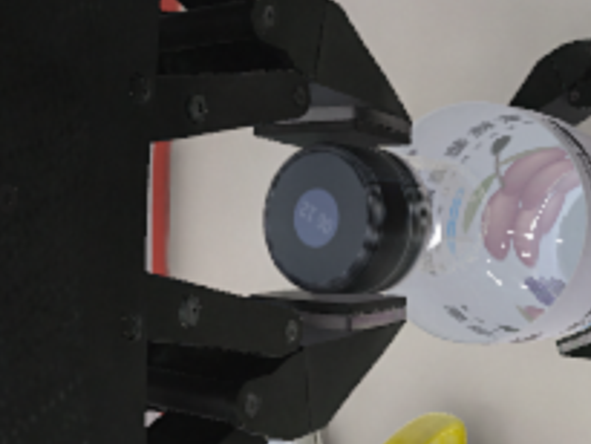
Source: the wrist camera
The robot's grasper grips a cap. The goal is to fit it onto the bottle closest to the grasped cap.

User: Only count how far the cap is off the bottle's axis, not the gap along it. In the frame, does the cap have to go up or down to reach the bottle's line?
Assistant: It has to go up in the frame.
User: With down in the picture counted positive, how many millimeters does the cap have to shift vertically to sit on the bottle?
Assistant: -2.9 mm
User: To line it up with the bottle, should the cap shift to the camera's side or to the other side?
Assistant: the camera's side
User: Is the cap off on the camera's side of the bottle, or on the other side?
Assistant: the other side
